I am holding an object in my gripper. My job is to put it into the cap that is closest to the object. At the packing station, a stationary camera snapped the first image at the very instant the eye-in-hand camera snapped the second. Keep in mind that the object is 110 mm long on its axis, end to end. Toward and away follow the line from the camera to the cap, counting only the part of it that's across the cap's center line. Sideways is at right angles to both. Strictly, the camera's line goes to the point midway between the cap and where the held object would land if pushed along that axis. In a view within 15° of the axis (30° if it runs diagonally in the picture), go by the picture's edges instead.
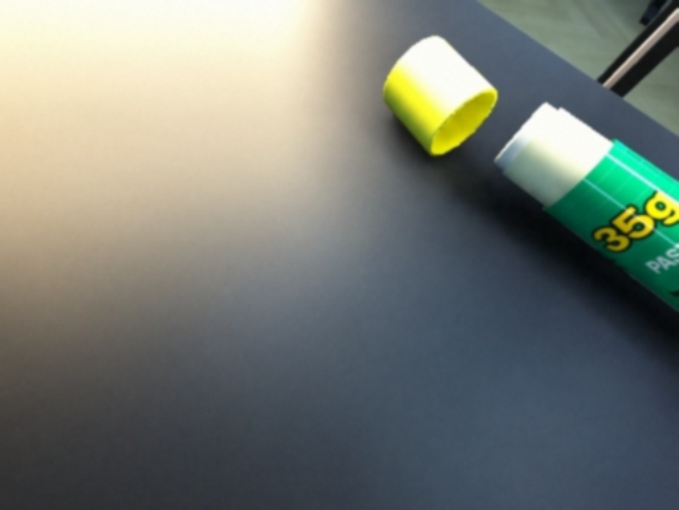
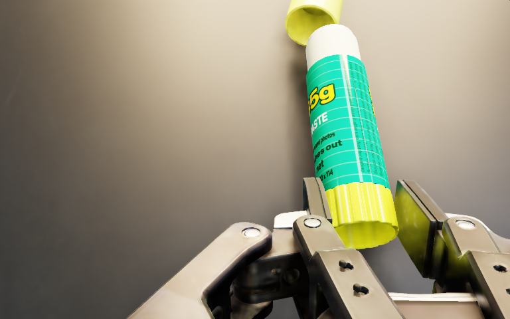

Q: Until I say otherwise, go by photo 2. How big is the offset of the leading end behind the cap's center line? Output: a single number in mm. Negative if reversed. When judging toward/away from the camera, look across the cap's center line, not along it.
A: -6
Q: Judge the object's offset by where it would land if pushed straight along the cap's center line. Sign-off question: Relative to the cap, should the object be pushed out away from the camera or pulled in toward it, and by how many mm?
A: Out away from the camera, 6 mm
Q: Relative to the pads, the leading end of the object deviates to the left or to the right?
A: Left
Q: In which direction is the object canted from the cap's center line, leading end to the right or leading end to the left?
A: Left
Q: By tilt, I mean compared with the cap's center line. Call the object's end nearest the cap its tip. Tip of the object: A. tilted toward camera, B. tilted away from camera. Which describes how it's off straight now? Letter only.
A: B
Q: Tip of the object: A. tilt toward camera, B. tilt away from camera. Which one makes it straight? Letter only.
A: A
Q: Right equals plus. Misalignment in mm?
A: 12 mm
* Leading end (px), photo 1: (517, 133)
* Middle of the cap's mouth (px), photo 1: (462, 125)
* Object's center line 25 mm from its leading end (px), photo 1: (577, 176)
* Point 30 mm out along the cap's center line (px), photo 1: (519, 185)
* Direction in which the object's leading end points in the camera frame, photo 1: [-0.73, -0.66, 0.18]
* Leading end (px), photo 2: (330, 42)
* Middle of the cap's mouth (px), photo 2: (310, 27)
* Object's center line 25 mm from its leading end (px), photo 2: (335, 76)
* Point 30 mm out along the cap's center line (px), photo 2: (301, 65)
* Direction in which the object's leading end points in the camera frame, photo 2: [-0.01, -0.84, 0.54]
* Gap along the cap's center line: 14 mm
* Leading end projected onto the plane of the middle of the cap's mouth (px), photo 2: (334, 24)
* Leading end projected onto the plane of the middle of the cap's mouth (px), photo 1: (491, 107)
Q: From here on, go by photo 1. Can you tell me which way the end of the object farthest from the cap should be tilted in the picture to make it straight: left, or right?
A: Left
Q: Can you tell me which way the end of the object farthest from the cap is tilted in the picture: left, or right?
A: Right
